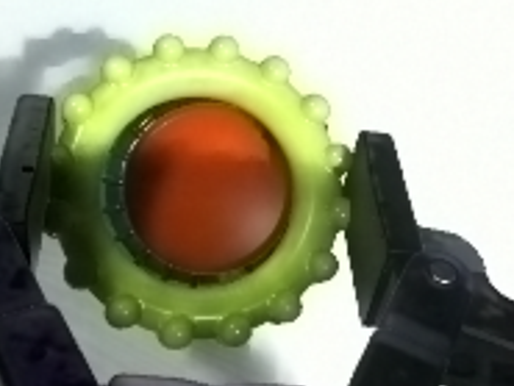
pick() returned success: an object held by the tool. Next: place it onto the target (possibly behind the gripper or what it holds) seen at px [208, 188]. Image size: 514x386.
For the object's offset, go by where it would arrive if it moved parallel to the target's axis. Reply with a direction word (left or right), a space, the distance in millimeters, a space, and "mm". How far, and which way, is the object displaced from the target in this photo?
left 3 mm
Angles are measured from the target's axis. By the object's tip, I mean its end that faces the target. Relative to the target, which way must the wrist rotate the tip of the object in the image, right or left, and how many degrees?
Right, 7 degrees
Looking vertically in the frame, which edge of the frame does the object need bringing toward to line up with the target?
The top edge
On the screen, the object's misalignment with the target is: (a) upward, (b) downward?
(b) downward
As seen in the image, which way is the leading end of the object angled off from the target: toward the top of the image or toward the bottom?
bottom
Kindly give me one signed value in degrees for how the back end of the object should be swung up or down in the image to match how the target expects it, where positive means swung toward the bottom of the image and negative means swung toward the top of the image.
+8°
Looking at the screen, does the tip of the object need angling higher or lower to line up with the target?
Higher
